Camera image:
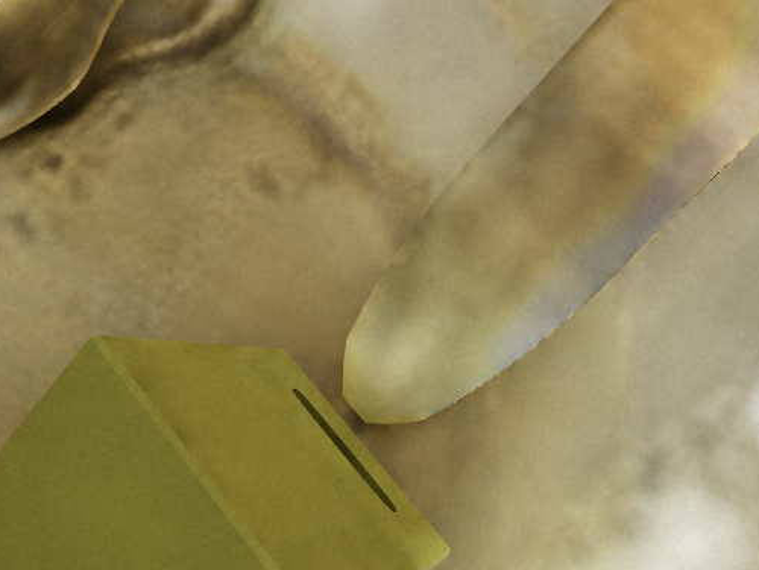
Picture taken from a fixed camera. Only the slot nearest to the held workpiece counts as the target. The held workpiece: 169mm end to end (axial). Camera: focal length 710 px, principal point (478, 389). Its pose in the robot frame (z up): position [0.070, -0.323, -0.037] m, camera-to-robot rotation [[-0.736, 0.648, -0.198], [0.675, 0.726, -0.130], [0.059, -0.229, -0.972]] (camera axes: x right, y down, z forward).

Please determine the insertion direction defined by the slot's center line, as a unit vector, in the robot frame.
[0.91, 0.00, -0.42]

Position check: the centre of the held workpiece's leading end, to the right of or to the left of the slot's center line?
Left

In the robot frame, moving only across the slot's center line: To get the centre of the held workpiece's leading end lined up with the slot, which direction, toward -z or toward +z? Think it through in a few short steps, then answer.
Move to the right ≈ 2.2 mm, along [-0.10, 0.97, -0.20]
Move away from the viewer ≈ 6.6 mm, along [-0.41, -0.23, -0.88]
z: 2.2 × -0.2 + 6.6 × -0.88 = -6.2 mm
=> -z

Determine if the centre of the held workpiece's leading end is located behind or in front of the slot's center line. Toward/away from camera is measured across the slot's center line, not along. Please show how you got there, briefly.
Leading end at (354, 408), slot at (343, 448)
Gap along the axis ≈ 7.0 mm
Pushed straight in, it lands at (310, 453)
Its miss has a component of 26.2 px toward the viewer
Scale that way ≈ 3.97 px/mm
Offset = 26.2 / 3.97 = 6.6 mm
=> In front

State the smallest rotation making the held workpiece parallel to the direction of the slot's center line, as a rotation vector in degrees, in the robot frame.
[0, -1, 1]

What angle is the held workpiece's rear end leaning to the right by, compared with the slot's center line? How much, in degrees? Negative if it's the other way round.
1

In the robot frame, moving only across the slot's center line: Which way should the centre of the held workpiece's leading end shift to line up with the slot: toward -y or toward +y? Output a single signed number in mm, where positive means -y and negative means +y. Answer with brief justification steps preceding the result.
Move to the right ≈ 2.2 mm, along [-0.10, 0.97, -0.20]
Move away from the viewer ≈ 6.6 mm, along [-0.41, -0.23, -0.88]
y: 2.2 × 0.97 + 6.6 × -0.23 = 0.6 mm
=> -0.6

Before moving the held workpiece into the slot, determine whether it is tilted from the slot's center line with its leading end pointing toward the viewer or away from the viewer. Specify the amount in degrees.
1° away
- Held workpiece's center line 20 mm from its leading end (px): (490, 269)
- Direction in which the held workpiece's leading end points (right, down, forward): [-0.70, 0.67, 0.25]
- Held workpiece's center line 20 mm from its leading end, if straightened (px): (489, 267)
